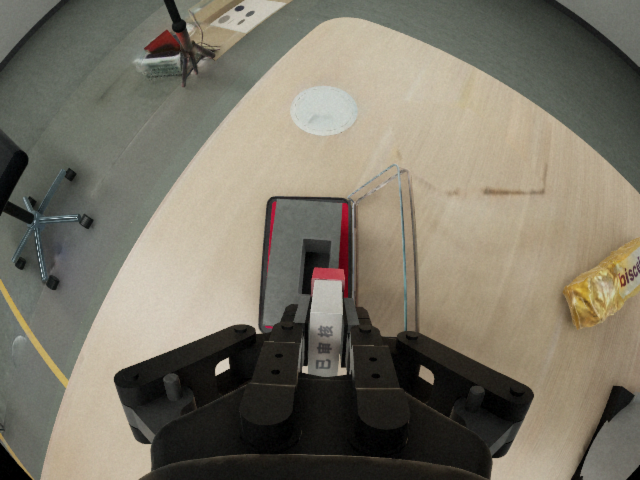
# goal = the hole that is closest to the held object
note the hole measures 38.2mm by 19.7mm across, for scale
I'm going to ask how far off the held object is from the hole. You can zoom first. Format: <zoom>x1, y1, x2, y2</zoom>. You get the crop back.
<zoom>200, 180, 420, 400</zoom>
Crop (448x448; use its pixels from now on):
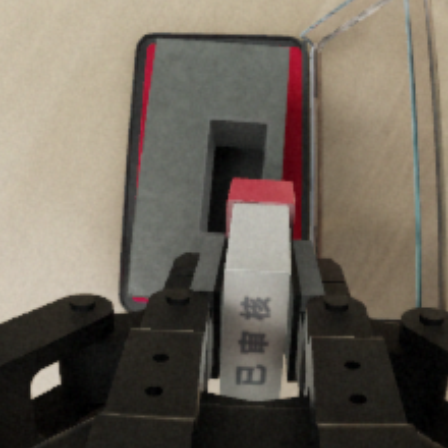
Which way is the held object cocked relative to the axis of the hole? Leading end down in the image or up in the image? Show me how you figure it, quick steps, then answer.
Leading end at [258, 236]
50 mm back along its center line: [255, 312]
If it were straight, that would be at [264, 216]
The difference has a component of 94.4 px down in the image
At about 4.29 px/mm, that's 94.4 / 4.29 = 22.0 mm
Its tail end leans asin(22.0 / 50) = 26° that way, so its leading end points up in the image
So: Up
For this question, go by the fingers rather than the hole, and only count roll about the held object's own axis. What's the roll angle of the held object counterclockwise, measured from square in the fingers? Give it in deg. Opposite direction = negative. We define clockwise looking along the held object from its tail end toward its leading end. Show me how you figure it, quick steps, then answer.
Across its leading end, its midline runs from [229, 234] to [288, 238]
Square in the fingers, that would run from [229, 235] to [288, 237]
So it's rolled about 1° clockwise
So: -1
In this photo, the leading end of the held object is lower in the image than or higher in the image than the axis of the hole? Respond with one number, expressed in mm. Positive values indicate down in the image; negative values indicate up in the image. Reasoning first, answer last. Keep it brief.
Leading end at [258, 236], hole at [234, 176]
Gap along the axis ≈ 10.3 mm
Pushed straight in, it lands at [258, 239]
Its miss has a component of 62.8 px down in the image
Scale that way ≈ 3.0 px/mm
Offset = 62.8 / 3.0 = 20.9 mm
So: +20.9
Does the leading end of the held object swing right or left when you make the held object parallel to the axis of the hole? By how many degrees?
2° left
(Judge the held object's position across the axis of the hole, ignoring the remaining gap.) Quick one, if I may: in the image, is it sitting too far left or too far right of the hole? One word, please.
right
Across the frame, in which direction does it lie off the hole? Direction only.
right
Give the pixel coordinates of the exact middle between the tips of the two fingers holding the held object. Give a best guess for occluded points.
[256, 282]
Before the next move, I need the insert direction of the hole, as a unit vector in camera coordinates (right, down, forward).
[0.00, 0.27, 0.96]
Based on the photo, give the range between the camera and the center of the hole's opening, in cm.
20.4 cm
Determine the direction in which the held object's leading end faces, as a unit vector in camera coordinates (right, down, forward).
[0.04, -0.18, 0.98]
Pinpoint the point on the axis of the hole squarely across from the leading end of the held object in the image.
[233, 170]
